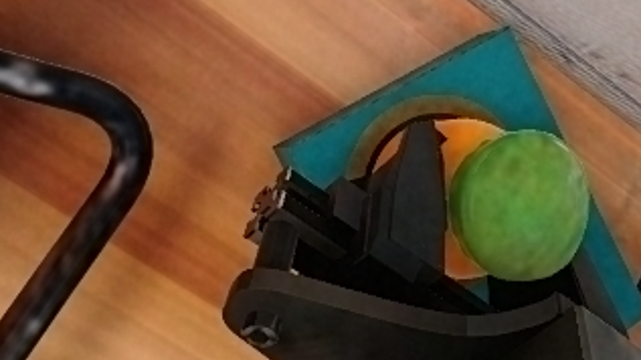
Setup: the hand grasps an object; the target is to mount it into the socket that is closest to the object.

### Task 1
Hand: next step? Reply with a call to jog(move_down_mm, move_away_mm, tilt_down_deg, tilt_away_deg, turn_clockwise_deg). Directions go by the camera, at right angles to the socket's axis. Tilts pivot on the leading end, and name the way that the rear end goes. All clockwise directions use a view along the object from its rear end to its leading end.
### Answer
jog(-0.2, 2.3, 1, -6, 0)
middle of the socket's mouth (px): [439, 193]
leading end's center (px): [434, 193]
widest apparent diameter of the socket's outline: 164 px
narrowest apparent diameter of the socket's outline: 148 px
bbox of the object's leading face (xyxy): [367, 120, 495, 266]
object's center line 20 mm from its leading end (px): [475, 198]
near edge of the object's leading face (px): [368, 182]
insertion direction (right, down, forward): [-0.35, 0.10, 0.93]
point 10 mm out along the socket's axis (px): [455, 195]
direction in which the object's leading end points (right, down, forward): [-0.45, 0.09, 0.89]
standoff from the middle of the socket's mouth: 2.0 mm
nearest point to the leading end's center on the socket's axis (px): [442, 193]
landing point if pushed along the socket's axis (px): [431, 192]
